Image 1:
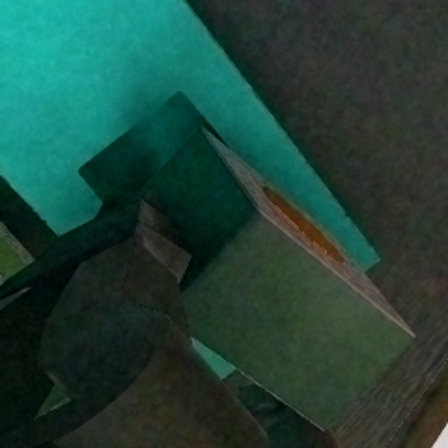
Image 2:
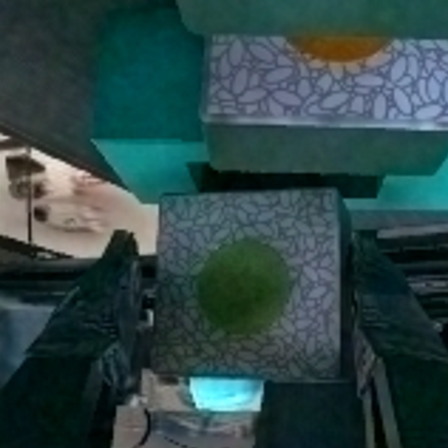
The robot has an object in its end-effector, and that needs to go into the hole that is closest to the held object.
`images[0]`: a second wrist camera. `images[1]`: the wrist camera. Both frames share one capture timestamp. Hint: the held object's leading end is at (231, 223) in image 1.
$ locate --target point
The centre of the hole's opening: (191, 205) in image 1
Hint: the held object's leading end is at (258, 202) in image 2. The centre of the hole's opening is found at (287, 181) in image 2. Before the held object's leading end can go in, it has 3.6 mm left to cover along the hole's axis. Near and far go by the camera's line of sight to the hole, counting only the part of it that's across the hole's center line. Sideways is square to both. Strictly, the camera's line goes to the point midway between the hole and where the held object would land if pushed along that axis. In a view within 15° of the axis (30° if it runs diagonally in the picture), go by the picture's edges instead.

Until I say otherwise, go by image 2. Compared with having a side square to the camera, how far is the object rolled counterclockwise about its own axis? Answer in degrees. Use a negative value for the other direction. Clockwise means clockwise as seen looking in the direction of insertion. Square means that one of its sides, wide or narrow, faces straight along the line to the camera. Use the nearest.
14

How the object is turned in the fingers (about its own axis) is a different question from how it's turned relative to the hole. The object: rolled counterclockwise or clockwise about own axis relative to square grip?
counterclockwise

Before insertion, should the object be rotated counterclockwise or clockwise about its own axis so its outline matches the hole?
clockwise

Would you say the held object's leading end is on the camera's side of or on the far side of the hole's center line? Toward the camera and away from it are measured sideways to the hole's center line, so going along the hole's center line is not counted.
far side

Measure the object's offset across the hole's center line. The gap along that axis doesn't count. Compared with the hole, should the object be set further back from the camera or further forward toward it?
Further forward

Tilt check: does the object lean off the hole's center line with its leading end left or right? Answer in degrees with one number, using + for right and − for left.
0
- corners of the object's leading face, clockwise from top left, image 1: (198, 122), (335, 236), (261, 315), (119, 209)
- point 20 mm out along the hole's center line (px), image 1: (218, 256)
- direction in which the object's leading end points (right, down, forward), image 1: [-0.23, -0.34, 0.91]
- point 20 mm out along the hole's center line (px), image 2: (284, 277)
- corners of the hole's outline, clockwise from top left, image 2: (184, 161), (389, 165), (376, 198), (200, 195)
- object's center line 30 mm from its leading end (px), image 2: (254, 346)
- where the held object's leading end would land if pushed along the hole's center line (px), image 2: (258, 186)
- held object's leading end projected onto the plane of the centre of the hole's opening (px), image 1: (226, 215)
